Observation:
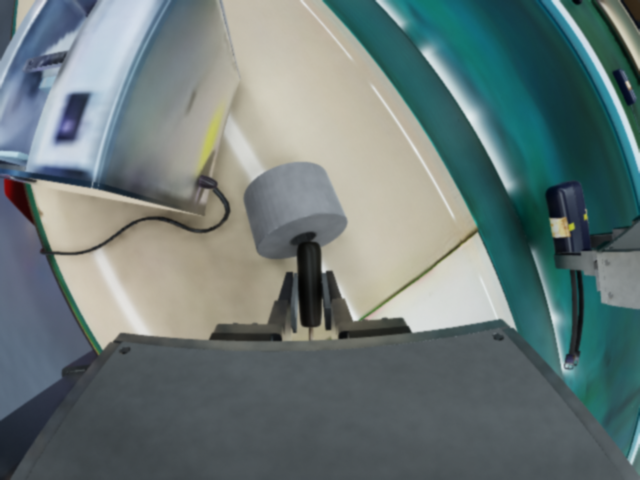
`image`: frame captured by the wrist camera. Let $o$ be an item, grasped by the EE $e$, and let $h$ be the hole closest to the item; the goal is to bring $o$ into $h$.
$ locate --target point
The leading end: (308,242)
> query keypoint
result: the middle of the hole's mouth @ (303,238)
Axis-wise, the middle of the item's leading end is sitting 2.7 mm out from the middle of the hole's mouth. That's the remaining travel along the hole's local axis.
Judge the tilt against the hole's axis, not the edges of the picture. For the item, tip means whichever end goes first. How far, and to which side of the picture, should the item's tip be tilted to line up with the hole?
18° to the left
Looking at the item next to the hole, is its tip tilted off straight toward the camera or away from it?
Its tip is tilted off toward the camera.
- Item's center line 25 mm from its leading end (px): (309,281)
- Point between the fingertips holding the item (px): (309,282)
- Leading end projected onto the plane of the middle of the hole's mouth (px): (307,238)
